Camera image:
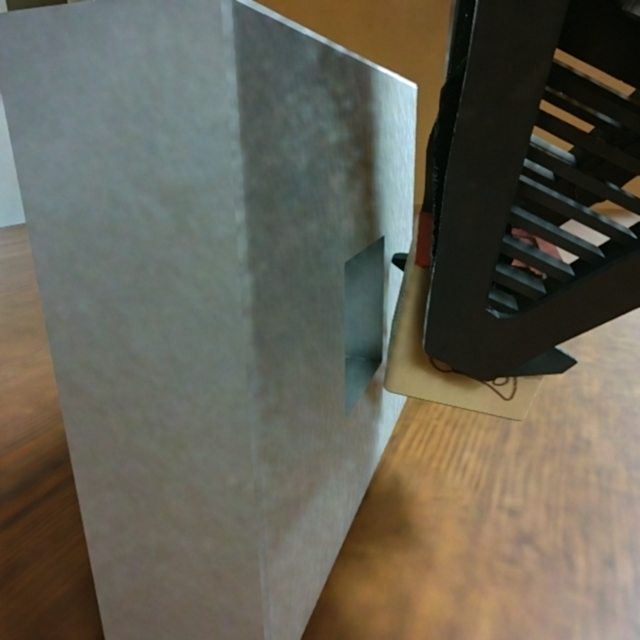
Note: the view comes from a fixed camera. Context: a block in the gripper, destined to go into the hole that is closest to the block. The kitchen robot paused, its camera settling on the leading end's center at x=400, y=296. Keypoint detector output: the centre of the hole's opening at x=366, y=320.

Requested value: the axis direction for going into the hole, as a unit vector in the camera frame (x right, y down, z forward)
[-0.94, -0.09, 0.32]
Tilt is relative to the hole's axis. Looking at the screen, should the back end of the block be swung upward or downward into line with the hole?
upward
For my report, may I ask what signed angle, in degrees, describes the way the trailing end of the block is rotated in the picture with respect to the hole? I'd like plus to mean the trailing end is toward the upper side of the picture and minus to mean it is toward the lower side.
-7.2°
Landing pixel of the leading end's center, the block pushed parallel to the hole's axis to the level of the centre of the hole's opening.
x=372, y=294
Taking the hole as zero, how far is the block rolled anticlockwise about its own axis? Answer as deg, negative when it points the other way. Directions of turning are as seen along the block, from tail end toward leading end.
11.1
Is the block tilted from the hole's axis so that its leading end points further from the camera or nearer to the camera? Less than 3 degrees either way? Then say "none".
nearer
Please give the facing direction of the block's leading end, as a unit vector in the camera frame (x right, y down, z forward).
[-0.97, -0.21, 0.09]
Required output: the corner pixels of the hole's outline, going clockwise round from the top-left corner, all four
x=344, y=262, x=384, y=234, x=382, y=361, x=345, y=421
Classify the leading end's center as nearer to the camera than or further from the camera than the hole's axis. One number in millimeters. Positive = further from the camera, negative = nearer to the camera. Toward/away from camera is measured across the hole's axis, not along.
3.5
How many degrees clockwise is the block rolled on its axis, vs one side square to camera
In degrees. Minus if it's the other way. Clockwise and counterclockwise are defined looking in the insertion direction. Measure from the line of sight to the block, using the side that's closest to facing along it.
-27.6
